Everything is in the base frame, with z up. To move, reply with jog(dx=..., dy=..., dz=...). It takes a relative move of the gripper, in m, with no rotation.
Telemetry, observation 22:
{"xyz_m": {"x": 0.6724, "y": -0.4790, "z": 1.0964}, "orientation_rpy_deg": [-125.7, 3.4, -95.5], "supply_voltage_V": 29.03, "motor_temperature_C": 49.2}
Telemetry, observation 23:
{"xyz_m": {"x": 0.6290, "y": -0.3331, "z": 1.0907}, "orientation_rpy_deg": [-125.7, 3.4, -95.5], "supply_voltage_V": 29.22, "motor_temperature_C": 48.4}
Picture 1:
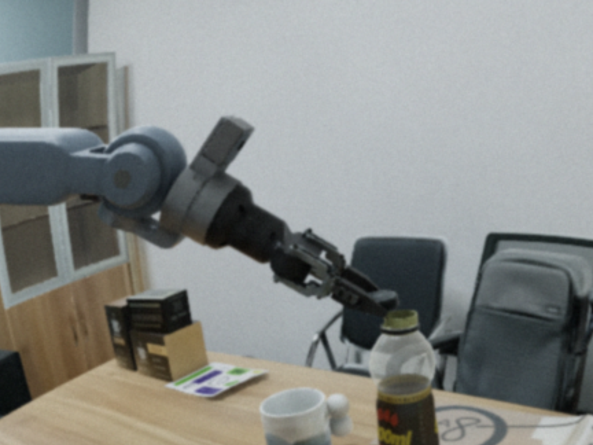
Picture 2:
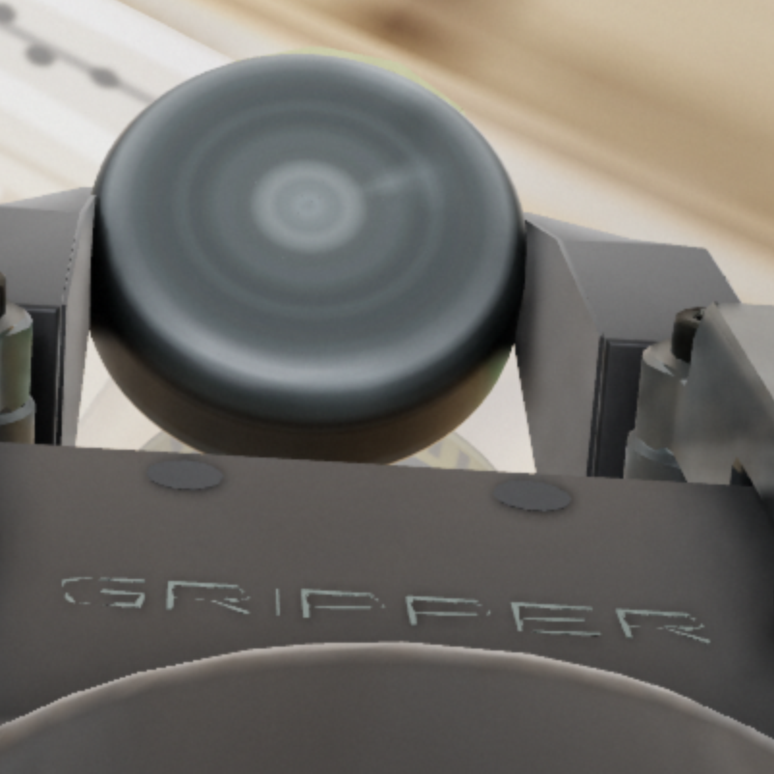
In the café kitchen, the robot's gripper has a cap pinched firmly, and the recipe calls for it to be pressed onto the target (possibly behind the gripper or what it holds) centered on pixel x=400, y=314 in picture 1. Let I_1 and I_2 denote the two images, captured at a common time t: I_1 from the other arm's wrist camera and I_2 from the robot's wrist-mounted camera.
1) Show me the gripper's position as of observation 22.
{"x": 0.6724, "y": -0.4790, "z": 1.0964}
